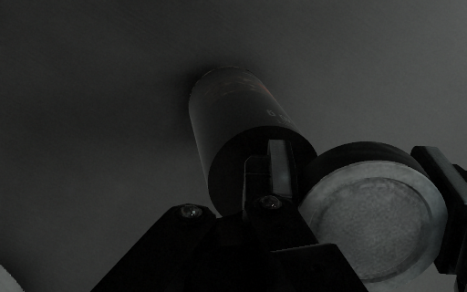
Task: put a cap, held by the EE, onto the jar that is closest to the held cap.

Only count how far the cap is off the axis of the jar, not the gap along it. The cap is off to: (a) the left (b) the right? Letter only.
b

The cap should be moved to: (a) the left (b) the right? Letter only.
a

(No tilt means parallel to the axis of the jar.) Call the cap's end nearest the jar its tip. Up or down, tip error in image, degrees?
Up 2°

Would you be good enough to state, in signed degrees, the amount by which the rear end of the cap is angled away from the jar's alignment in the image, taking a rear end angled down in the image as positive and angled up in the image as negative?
+2°

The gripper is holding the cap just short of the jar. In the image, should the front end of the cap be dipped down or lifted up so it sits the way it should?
down

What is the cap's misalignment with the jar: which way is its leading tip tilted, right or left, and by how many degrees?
Right, 8 degrees

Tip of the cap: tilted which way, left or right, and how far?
8° to the right

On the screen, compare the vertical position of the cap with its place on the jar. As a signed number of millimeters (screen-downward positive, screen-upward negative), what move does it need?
+8.3 mm

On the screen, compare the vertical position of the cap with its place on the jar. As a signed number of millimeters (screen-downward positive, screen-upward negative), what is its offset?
-8.3 mm
